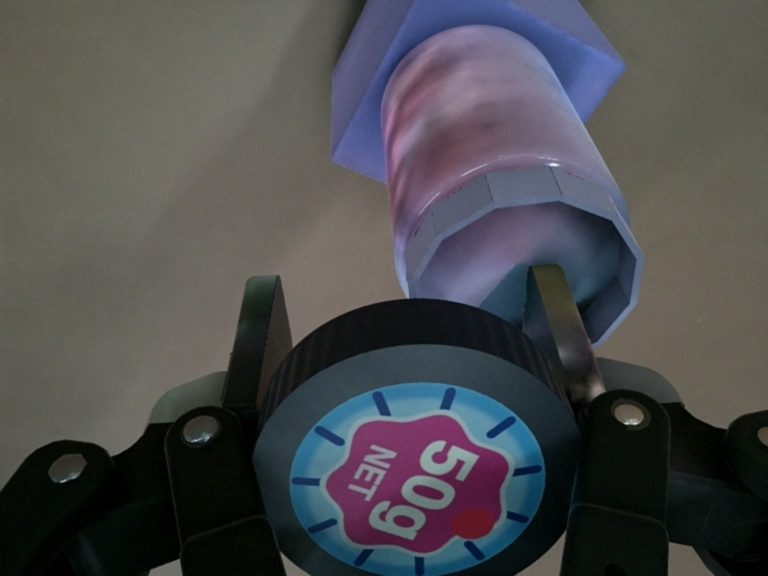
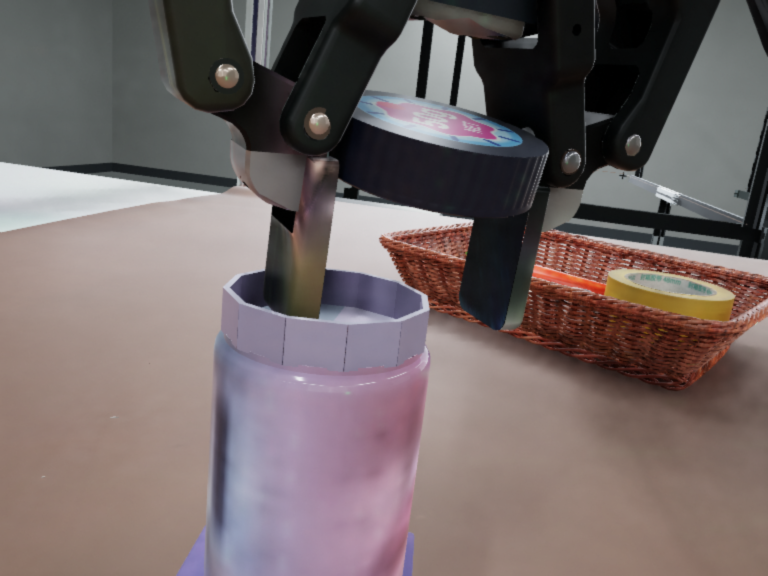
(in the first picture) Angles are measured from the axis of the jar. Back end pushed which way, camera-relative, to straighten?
Away from the camera.

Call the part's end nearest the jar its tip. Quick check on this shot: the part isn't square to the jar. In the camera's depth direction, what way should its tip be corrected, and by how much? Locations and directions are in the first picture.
Toward the camera, 13°

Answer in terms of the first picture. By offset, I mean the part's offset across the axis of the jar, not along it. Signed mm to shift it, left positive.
-24 mm

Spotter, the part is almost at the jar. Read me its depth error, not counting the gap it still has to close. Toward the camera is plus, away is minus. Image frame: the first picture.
-2 mm

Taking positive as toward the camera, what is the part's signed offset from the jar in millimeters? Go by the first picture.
-2 mm
